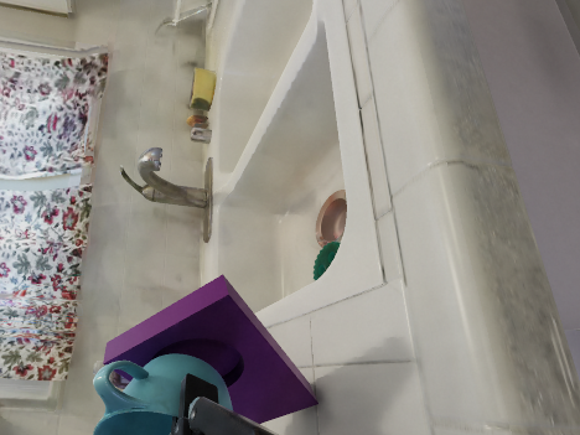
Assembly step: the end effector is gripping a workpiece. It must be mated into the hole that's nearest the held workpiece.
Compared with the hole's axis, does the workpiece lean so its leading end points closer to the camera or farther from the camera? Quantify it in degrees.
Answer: farther, 9 degrees

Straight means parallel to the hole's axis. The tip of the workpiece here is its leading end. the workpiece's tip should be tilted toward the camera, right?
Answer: yes

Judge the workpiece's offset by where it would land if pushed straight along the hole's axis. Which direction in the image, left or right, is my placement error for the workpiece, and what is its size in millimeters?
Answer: Left, 10.7 mm

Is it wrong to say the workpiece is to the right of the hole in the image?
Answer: Yes

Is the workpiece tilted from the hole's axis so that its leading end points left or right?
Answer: right
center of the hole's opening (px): [196, 370]
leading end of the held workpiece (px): [184, 382]
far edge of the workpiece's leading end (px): [185, 408]
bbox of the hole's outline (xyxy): [148, 338, 244, 396]
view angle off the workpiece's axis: 49 degrees
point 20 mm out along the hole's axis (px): [198, 391]
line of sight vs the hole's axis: 54 degrees
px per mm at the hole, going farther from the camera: 0.7
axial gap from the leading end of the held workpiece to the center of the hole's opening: 11.5 mm
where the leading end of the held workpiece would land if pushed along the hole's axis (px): [183, 370]
